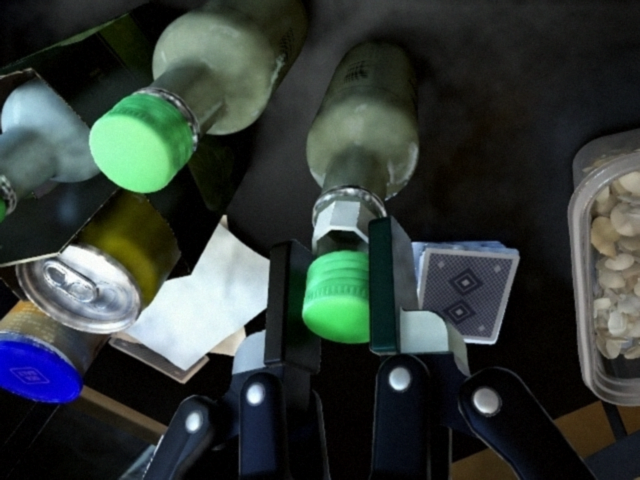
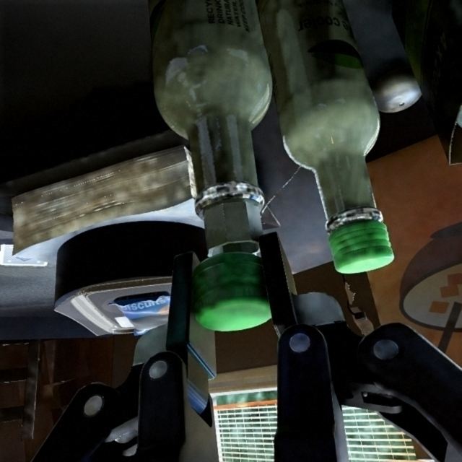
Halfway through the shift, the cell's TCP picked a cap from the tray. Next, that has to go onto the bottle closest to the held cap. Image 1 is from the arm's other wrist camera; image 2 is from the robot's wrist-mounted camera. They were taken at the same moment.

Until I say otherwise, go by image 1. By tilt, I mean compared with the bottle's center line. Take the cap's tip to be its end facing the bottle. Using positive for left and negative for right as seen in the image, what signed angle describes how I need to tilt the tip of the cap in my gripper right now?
-3°
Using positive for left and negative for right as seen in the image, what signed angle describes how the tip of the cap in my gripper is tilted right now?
3°
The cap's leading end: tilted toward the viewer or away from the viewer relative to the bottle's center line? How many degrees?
12° toward
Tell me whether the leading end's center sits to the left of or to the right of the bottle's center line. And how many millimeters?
3.7 mm right
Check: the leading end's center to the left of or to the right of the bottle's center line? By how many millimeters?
3.7 mm right
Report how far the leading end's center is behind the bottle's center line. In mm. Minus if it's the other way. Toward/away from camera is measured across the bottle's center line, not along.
2.3
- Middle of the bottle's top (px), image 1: x=342, y=251
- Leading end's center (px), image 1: x=350, y=274
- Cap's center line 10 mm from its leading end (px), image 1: x=348, y=302
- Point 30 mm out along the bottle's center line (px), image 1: x=328, y=322
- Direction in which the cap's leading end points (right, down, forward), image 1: [0.12, -0.76, 0.64]
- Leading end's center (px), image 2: x=229, y=268
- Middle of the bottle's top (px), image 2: x=236, y=250
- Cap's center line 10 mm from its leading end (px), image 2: x=233, y=296
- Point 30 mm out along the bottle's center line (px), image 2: x=248, y=339
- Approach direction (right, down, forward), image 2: [-0.13, -0.93, 0.35]
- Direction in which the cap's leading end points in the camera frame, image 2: [-0.12, -0.83, 0.54]
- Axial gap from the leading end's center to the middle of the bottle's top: 7.1 mm
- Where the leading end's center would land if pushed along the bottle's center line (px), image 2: x=227, y=248
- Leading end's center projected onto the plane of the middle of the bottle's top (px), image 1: x=353, y=259
